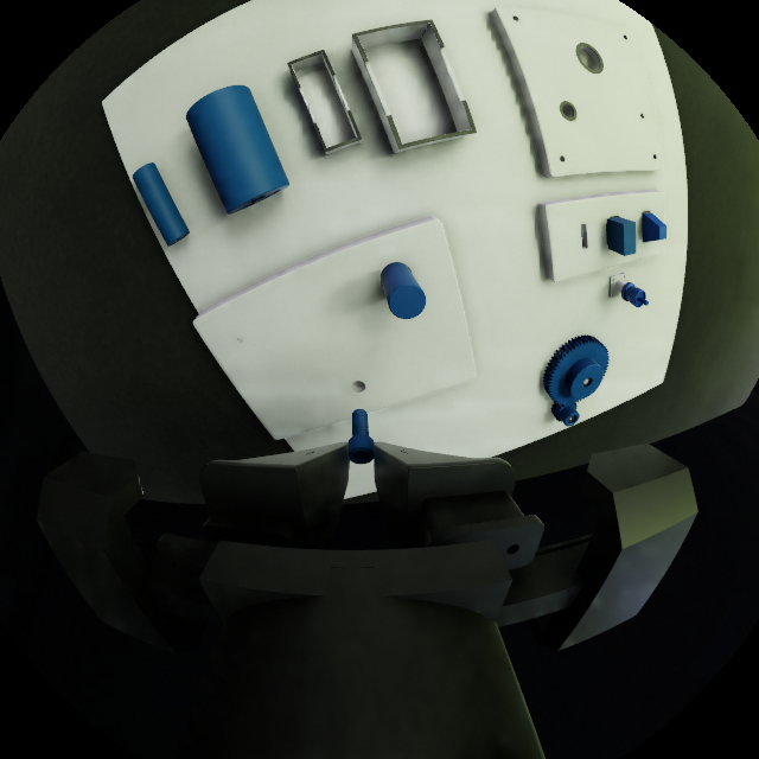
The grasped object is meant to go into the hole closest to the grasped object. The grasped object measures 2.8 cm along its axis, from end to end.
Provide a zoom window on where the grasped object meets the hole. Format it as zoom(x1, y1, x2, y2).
zoom(260, 320, 420, 480)
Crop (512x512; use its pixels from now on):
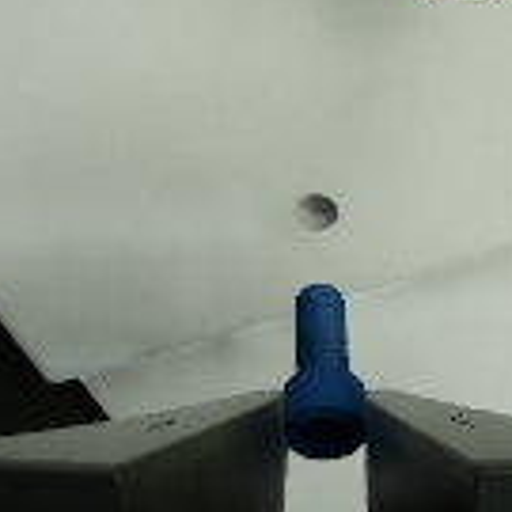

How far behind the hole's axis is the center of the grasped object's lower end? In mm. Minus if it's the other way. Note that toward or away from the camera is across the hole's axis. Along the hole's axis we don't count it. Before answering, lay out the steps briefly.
Leading end at [320, 301], hole at [314, 213]
Gap along the axis ≈ 34.7 mm
Pushed straight in, it lands at [314, 180]
Its miss has a component of 33.2 px toward the viewer
Scale that way ≈ 4.18 px/mm
Offset = 33.2 / 4.18 = 7.9 mm
Answer: -7.9

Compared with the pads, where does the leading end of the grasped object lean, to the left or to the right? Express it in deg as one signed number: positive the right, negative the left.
-2
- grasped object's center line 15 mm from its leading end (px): [322, 367]
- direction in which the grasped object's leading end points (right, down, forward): [-0.07, -0.59, 0.81]
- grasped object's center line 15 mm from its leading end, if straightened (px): [323, 367]
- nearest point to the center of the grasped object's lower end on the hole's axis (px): [320, 336]
